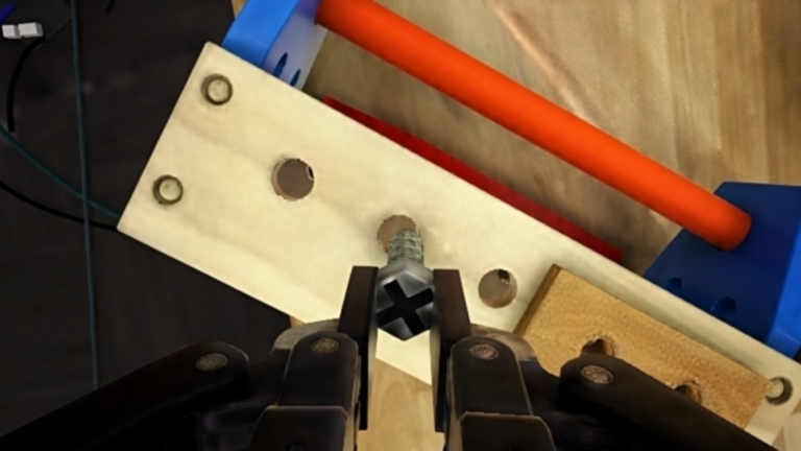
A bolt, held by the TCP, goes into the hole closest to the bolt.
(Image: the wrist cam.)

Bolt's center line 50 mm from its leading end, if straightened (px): (419, 268)
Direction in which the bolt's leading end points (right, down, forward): [0.02, -0.32, 0.95]
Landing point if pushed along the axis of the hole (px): (405, 235)
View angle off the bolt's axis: 20°
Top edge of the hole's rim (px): (398, 215)
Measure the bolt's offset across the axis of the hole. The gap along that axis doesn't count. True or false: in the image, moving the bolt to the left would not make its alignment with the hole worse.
True
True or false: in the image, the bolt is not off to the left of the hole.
True
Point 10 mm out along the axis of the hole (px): (400, 240)
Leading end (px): (406, 237)
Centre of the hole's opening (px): (398, 235)
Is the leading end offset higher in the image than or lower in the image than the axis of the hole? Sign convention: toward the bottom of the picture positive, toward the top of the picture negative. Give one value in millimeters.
0
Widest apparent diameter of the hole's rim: 41 px
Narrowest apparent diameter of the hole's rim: 39 px
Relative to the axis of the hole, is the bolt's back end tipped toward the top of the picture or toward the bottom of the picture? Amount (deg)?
Down, 11°
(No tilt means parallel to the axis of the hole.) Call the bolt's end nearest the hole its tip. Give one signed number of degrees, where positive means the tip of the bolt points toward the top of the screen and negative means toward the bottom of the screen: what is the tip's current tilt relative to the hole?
11
